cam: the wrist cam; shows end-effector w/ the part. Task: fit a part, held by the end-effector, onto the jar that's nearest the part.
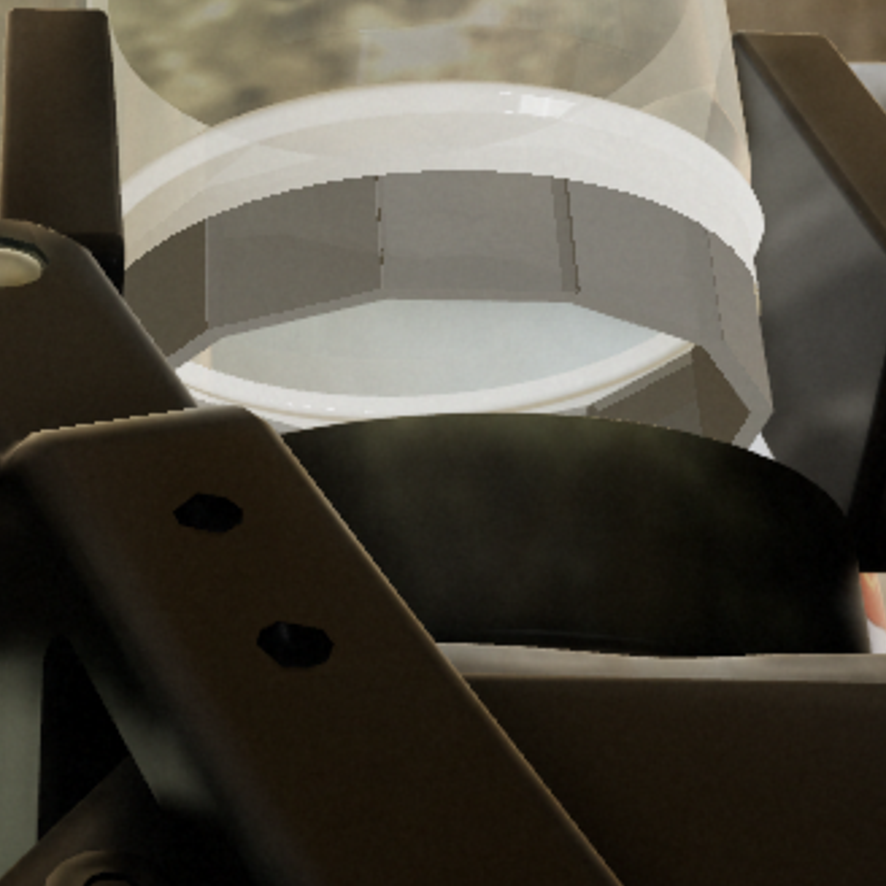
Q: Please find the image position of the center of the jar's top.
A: (427, 444)
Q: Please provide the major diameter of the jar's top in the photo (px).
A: 661
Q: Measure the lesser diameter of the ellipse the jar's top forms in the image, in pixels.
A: 273
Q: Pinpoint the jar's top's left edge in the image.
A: (101, 466)
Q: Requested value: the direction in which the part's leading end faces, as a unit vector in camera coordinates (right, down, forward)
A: [0.02, -0.86, 0.51]
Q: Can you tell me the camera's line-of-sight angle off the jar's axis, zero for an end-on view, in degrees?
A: 66
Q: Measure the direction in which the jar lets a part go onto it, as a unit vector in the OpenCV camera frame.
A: [0.01, -0.85, 0.52]
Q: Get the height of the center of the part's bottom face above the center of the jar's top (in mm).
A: 10.0
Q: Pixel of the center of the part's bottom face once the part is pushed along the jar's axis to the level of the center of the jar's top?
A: (430, 432)
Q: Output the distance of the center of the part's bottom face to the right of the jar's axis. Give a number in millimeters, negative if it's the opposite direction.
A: 0.3
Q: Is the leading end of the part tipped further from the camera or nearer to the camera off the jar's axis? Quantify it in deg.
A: 0°
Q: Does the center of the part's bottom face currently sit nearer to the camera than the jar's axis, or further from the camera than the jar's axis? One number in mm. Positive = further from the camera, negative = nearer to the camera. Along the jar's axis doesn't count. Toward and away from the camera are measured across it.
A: -1.8
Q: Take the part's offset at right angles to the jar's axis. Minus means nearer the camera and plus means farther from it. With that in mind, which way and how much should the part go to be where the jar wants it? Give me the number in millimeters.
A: +1.8 mm
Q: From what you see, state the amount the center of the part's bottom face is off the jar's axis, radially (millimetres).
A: 1.9
